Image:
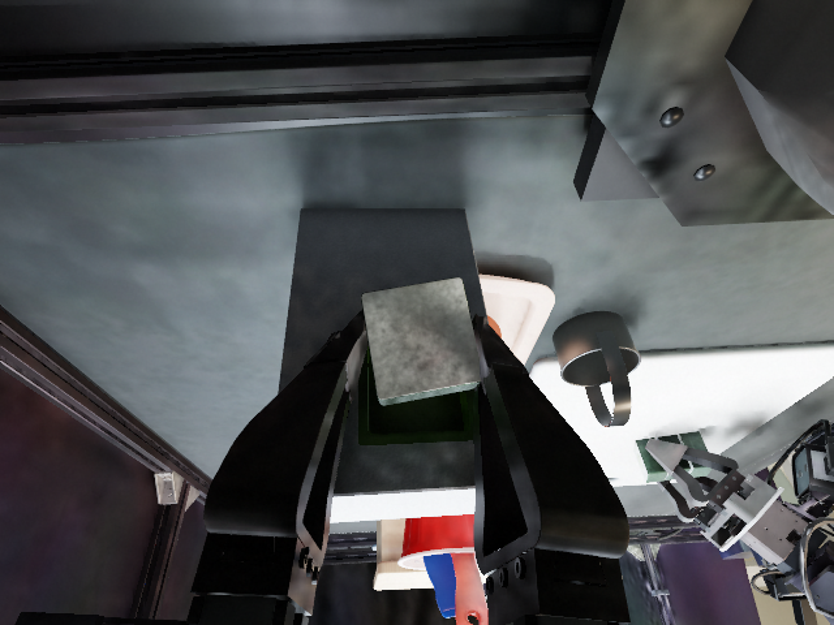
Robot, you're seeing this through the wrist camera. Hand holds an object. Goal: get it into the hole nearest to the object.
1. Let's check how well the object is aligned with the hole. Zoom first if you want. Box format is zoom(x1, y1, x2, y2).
zoom(300, 270, 520, 490)
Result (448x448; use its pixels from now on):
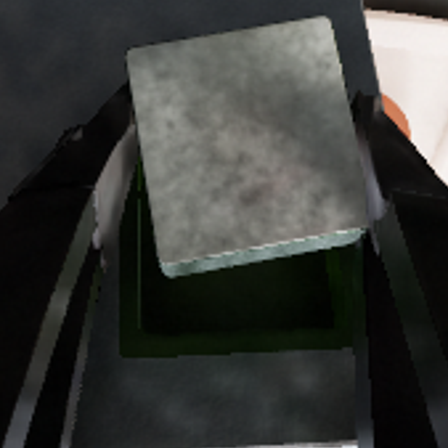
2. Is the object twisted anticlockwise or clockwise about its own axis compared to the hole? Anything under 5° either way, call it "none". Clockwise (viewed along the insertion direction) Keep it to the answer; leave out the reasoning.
anticlockwise
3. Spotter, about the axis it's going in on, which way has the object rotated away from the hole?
Counterclockwise
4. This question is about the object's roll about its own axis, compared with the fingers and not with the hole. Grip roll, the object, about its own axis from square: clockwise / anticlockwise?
anticlockwise
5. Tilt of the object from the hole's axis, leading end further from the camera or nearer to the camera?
further
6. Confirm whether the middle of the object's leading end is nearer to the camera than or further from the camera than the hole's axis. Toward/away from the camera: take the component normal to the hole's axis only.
further
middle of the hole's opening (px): (237, 234)
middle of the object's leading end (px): (242, 161)
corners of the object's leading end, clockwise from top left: (131, 82), (316, 51), (358, 242), (163, 279)
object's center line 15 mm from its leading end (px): (245, 143)
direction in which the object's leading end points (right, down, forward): [-0.03, 0.28, 0.96]
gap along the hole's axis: 9.1 mm
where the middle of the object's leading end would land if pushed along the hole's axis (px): (239, 186)
